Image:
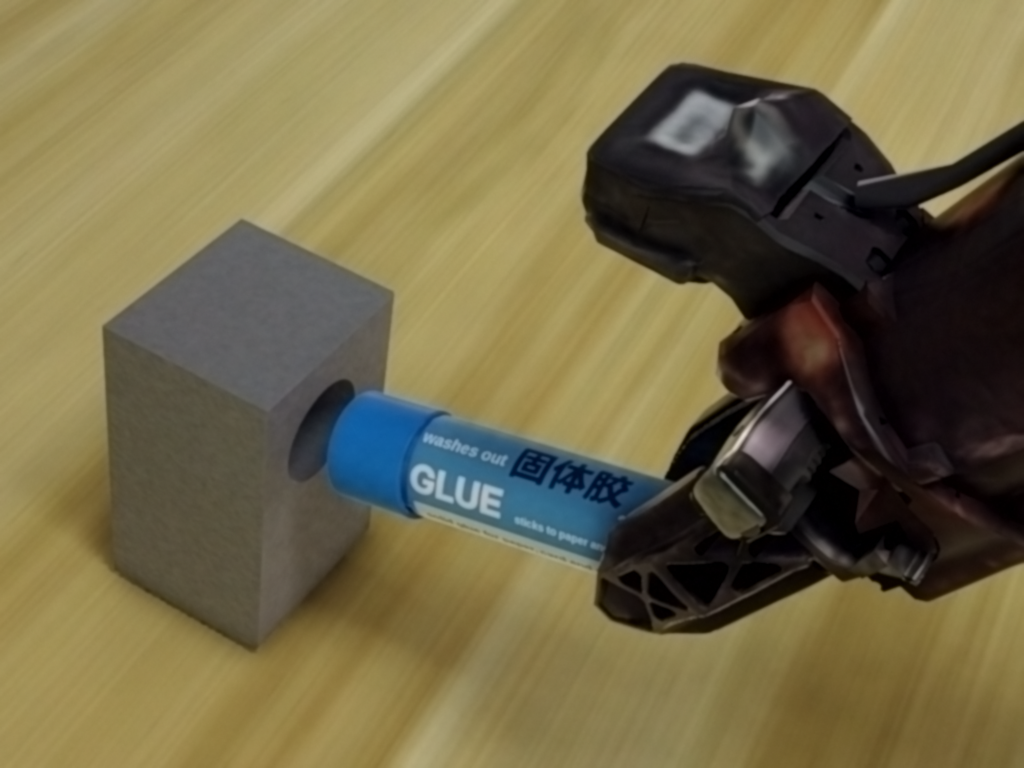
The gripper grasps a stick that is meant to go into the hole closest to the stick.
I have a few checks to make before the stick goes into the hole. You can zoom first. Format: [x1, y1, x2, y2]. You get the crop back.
[150, 198, 720, 768]
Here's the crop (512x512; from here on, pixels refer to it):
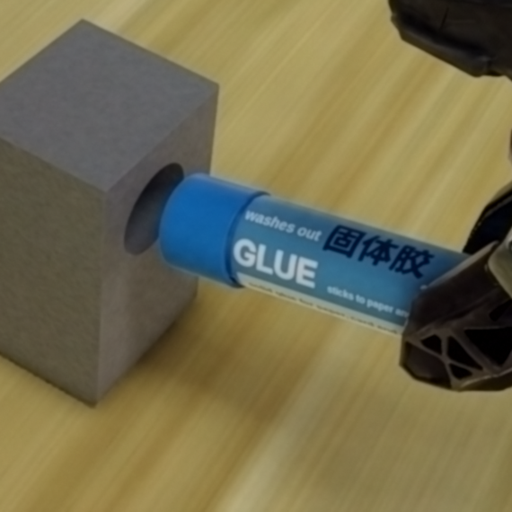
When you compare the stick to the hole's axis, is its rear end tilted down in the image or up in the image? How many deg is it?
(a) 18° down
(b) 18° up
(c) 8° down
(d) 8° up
d
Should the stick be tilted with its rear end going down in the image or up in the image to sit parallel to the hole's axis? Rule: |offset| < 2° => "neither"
down
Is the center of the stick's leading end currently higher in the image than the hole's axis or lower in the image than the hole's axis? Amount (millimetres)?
higher, 1.6 mm
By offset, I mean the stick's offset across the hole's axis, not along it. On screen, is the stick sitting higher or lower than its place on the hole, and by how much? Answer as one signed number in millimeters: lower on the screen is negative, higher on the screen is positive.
+1.6 mm
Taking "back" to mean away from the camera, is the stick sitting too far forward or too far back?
too far forward
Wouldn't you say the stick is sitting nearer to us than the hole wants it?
Yes
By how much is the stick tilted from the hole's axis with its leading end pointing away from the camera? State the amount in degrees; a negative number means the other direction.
12
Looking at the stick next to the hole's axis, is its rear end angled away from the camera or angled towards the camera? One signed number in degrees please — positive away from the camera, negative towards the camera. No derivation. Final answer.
-12
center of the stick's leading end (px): (187,220)
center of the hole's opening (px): (154,209)
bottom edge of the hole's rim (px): (130,256)
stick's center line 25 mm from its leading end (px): (266,244)
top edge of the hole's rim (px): (178,163)
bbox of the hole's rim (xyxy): [123, 162, 183, 256]
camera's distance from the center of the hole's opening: 39.8 cm
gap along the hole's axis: 12.1 mm
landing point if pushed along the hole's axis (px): (150,200)
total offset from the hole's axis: 5.7 mm
